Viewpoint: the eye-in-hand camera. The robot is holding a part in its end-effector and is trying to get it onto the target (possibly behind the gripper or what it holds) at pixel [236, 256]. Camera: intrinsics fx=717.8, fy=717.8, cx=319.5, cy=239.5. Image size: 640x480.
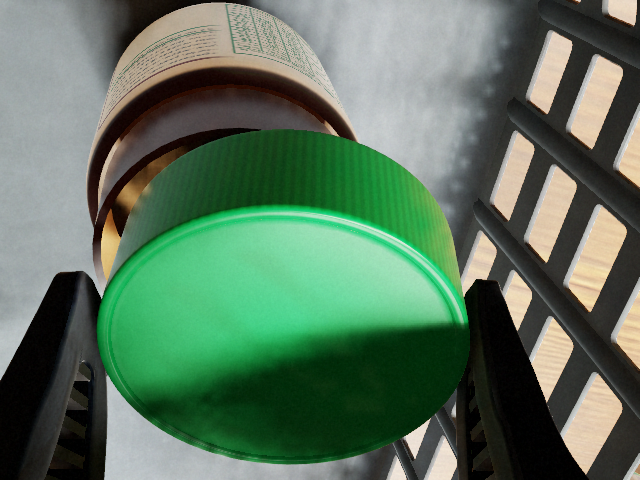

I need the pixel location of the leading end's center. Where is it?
(288, 273)
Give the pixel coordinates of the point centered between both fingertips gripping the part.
(285, 291)
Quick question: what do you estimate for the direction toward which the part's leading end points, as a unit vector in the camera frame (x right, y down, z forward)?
[0.01, -0.62, 0.78]
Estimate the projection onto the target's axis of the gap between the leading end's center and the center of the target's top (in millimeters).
8 mm
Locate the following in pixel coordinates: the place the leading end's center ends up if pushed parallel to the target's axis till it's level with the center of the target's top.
(284, 252)
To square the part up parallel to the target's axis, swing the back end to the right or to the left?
right
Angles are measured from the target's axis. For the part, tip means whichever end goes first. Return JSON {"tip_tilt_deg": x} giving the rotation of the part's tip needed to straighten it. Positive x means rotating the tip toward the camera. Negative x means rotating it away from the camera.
{"tip_tilt_deg": -5}
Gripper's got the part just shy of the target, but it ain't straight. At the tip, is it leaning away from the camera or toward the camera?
Toward
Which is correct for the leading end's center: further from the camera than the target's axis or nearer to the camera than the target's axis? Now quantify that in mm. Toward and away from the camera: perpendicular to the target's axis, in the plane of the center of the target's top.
further, 1 mm
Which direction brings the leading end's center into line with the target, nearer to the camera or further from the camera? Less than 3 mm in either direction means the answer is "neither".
neither
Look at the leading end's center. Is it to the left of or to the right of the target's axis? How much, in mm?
right, 10 mm
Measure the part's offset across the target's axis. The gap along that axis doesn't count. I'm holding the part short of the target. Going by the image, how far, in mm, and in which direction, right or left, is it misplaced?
10 mm, right
